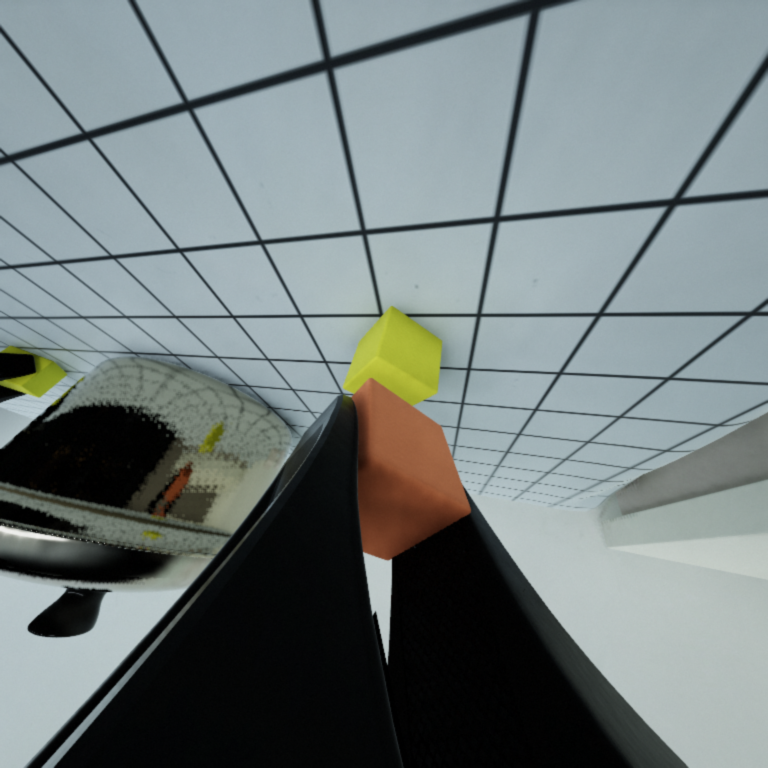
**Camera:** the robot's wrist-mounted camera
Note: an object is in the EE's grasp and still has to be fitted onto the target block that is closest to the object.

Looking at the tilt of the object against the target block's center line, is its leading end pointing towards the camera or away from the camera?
away

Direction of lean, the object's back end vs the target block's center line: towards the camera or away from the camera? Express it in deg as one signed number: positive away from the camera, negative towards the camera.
-25.1

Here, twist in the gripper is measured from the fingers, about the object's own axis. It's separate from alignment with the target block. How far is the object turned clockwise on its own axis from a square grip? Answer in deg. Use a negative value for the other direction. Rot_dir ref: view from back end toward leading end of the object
-0.2

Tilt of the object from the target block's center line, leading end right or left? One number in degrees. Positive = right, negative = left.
-10.3

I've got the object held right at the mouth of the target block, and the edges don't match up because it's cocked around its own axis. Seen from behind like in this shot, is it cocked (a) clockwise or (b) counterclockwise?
a

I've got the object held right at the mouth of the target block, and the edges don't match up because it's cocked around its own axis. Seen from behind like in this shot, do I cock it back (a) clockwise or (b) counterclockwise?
b

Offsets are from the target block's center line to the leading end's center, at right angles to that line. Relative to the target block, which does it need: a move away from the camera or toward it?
away

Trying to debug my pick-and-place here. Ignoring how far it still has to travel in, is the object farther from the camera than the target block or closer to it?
Closer
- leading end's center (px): (378,430)
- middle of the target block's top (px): (387,391)
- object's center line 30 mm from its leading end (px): (380,508)
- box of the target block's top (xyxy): [341, 356, 439, 415]
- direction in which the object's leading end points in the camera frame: [-0.04, -0.53, 0.85]
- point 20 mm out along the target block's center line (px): (378,429)
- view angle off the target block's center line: 57.6 deg
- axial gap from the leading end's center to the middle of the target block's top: 26 mm
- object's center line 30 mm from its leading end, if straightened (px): (356,520)
